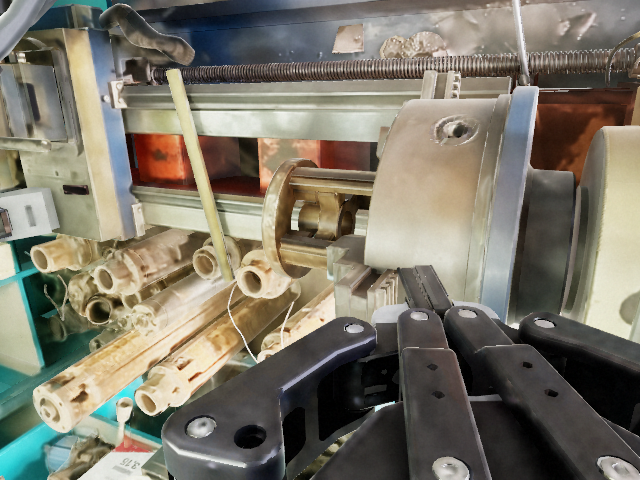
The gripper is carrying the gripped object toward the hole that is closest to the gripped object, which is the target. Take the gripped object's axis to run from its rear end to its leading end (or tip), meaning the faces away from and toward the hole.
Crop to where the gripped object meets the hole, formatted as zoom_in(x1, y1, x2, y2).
zoom_in(0, 150, 100, 250)
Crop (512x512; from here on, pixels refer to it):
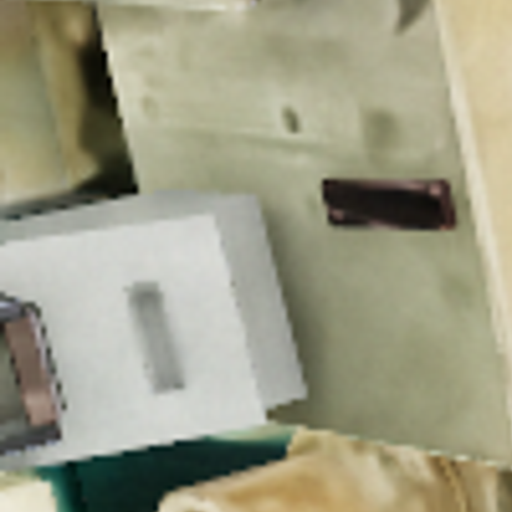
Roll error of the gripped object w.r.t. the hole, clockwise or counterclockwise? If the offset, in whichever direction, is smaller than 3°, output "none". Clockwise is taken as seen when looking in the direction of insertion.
none
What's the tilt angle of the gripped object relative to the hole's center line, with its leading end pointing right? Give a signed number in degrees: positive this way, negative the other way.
5
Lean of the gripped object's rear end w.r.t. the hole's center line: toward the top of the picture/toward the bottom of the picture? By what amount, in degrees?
Unclear from this view: probably between 20° up and 10° down. A closer look or another angle would help.
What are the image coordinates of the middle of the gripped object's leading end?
(35, 364)
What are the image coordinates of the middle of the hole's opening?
(33, 358)
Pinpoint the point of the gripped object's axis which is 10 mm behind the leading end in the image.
(31, 370)
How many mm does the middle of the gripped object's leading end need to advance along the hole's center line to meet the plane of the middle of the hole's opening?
Can't tell exactly when looking along the axis: probably 0 to 70 mm. A side view would help.
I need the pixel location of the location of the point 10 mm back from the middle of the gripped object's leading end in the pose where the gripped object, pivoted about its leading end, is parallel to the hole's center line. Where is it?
(34, 370)
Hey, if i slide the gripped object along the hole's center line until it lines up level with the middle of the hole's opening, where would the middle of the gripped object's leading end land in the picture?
(35, 359)
